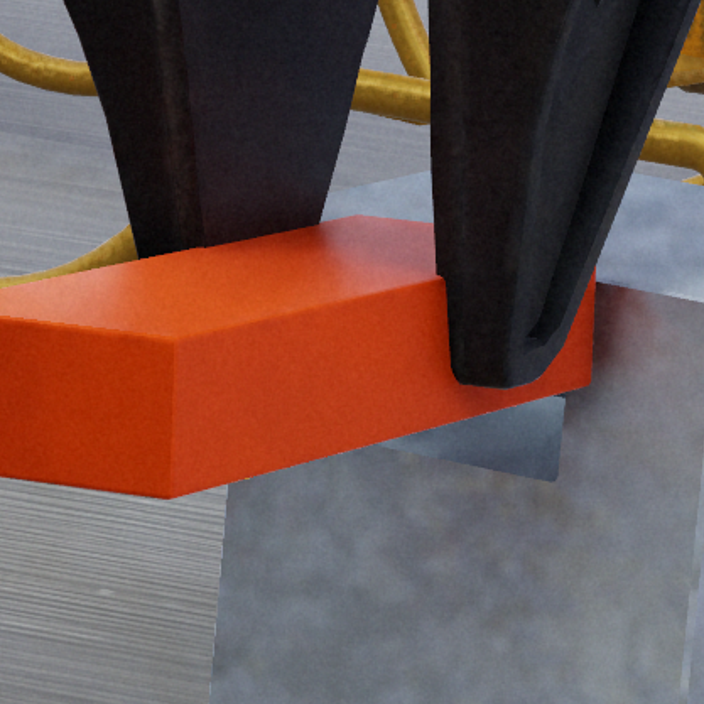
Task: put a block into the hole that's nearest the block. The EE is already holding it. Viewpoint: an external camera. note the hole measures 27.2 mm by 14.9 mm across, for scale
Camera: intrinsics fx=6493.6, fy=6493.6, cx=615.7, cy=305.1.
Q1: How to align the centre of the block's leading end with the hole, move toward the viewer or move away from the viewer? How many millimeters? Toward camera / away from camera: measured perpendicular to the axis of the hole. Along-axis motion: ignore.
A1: 7 mm away

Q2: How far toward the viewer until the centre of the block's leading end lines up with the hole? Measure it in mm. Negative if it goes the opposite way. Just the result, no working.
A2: -7

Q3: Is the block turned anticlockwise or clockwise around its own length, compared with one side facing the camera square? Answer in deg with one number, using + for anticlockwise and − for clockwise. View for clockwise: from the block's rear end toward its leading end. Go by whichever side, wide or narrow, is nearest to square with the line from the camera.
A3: -18

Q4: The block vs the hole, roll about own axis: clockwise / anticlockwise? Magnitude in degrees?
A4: 4° anticlockwise

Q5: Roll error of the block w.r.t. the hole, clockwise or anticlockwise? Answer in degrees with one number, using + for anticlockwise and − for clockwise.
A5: +4

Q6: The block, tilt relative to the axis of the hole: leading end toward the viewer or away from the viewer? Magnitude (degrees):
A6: 1° away

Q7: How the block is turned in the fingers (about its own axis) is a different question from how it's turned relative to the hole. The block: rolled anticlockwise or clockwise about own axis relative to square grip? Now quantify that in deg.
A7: 0°

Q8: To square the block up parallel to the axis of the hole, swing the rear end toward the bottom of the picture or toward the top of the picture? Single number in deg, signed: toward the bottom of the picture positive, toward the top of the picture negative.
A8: +1

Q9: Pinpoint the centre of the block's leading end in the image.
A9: (473, 299)

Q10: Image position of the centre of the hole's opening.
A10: (437, 380)

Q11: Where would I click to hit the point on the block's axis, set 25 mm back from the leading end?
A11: (342, 330)

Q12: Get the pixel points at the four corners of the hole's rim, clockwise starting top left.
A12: (320, 278), (572, 327), (557, 483), (307, 430)

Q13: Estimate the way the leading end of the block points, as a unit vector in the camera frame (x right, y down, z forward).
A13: [0.45, -0.11, 0.88]

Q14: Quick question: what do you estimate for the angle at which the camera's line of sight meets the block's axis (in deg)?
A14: 29

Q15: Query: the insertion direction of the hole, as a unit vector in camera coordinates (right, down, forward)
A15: [0.46, -0.13, 0.88]

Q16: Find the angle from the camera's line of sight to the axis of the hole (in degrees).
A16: 30

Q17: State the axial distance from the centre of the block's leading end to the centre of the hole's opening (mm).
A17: 1

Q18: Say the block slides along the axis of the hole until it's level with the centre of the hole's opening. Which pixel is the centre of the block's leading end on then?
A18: (479, 297)

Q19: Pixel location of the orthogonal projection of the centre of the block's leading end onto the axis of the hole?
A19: (431, 381)
